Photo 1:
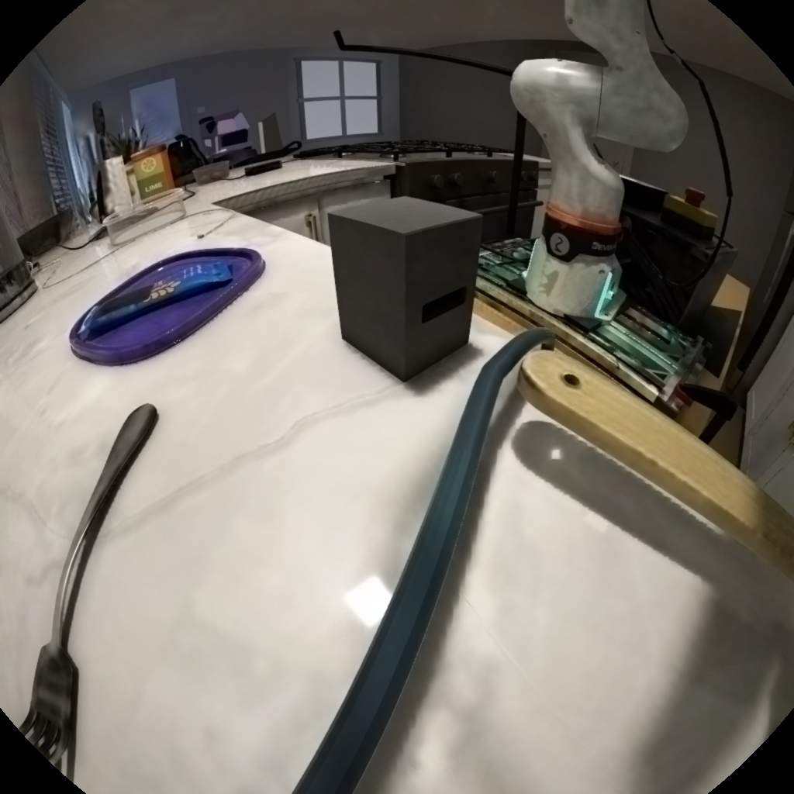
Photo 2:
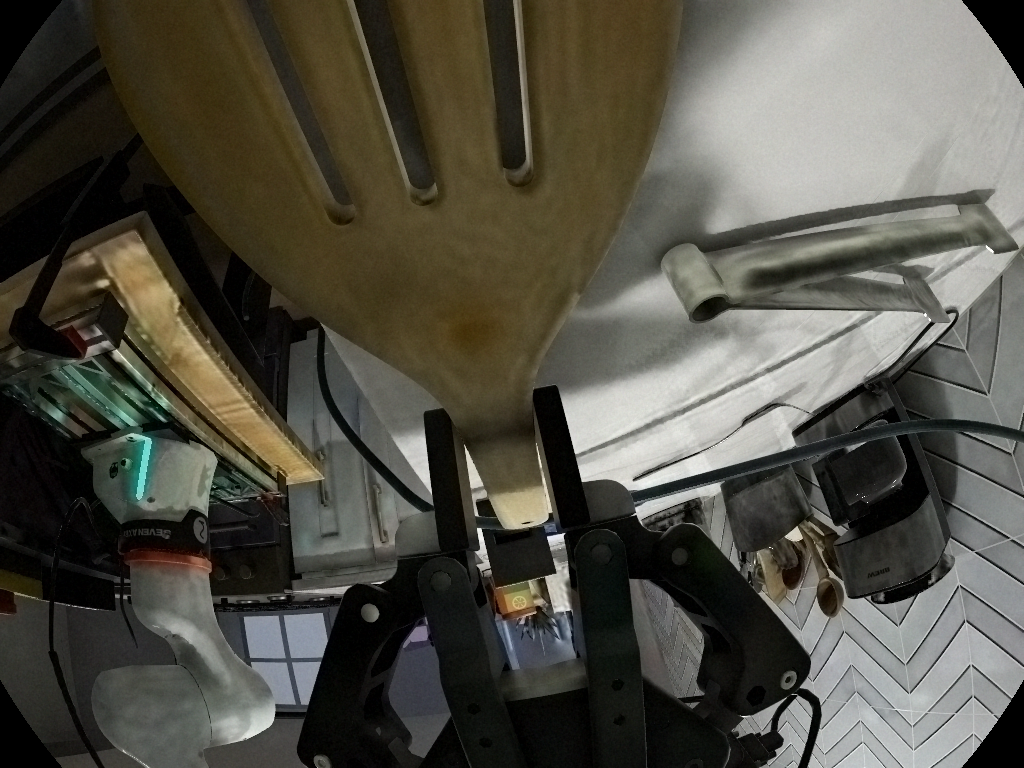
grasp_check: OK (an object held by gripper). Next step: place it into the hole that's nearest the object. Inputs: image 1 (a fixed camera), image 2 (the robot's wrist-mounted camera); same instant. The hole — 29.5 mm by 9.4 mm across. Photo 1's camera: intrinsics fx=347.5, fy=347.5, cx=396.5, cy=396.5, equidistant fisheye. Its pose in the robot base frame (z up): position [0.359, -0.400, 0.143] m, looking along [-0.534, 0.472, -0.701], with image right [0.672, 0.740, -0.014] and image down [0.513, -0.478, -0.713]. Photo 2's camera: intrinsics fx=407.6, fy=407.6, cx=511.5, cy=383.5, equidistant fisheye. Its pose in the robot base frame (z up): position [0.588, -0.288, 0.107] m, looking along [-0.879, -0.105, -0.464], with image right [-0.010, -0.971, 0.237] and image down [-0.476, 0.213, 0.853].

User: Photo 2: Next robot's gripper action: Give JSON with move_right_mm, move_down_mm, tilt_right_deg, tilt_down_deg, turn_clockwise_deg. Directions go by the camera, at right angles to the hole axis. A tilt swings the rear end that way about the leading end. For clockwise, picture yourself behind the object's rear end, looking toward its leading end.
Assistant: {"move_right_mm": -8.9, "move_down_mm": 2.9, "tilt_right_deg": 4, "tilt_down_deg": 1, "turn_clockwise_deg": -3}
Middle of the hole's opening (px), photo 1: (445, 304)
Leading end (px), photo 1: (523, 363)
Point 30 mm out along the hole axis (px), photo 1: (501, 332)
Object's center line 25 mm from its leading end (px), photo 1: (583, 398)
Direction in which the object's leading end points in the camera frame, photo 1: [-0.72, -0.50, 0.48]
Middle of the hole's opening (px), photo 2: (512, 534)
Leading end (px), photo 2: (526, 521)
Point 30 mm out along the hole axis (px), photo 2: (512, 529)
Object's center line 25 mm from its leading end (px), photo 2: (523, 514)
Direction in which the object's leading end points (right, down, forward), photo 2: [0.09, 0.49, 0.87]
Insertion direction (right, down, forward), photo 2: [0.01, 0.48, 0.88]
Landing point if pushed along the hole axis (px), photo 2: (524, 531)
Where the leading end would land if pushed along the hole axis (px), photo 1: (430, 312)

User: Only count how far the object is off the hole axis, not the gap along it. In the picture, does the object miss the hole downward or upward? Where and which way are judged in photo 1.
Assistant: It misses downward in the picture.

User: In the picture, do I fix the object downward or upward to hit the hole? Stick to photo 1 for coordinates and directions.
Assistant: Fix it upward in the picture.
